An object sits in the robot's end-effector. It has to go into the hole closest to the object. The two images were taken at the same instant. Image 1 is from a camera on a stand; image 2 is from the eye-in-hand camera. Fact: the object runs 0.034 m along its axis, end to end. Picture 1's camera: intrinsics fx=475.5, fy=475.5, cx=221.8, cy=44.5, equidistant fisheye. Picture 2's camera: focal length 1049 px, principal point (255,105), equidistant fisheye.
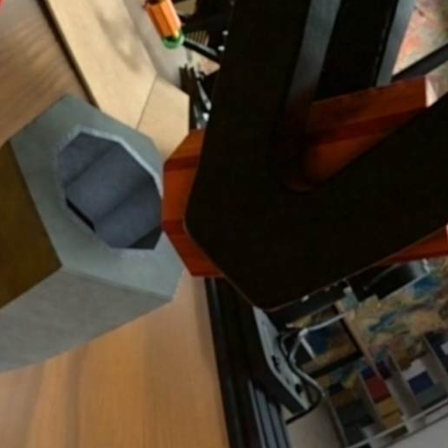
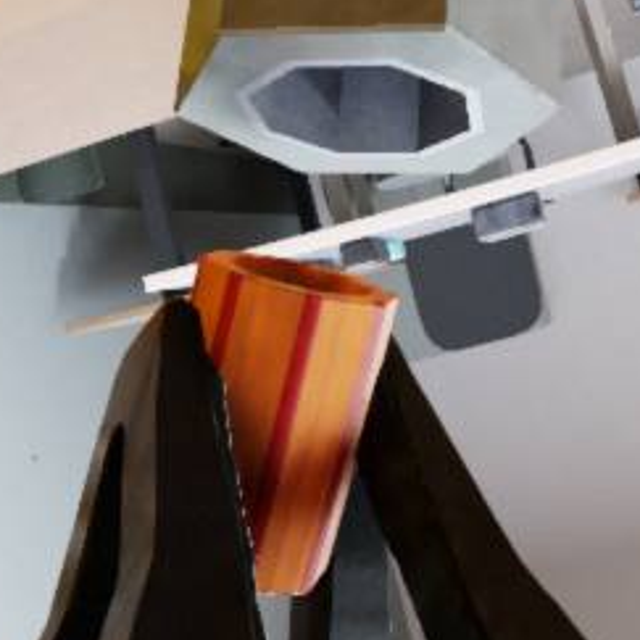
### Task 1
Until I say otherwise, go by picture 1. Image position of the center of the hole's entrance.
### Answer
(115,189)
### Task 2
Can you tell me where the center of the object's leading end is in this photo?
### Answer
(206,205)
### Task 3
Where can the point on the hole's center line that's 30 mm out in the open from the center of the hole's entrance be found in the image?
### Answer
(244,84)
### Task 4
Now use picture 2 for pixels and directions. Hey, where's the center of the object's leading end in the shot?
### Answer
(301,275)
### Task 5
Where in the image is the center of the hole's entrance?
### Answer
(361,113)
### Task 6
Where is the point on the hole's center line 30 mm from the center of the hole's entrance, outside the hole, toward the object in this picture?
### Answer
(340,397)
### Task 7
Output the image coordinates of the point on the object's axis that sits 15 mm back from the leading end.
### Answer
(270,403)
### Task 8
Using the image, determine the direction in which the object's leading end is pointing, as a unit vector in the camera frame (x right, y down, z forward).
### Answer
[0.23, -0.97, 0.00]
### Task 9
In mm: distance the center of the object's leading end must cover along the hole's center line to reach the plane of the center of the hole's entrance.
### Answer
15.4 mm
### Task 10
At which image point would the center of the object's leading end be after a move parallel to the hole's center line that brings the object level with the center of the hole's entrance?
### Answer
(312,145)
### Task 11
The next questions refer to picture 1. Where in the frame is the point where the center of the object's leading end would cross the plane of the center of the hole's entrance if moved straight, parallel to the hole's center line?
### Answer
(140,250)
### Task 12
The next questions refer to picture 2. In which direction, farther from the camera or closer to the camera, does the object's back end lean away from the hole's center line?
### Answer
Farther
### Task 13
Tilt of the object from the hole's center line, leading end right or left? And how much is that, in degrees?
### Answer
9 degrees right
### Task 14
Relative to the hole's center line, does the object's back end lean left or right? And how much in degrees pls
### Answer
9 degrees left
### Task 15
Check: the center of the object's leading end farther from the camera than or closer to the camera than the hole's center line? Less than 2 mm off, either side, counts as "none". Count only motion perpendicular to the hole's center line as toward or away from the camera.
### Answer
Farther
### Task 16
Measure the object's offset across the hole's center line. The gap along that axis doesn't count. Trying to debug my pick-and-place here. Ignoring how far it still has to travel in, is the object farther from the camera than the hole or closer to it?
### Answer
Farther
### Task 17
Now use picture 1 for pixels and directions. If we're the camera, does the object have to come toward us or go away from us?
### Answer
away from us
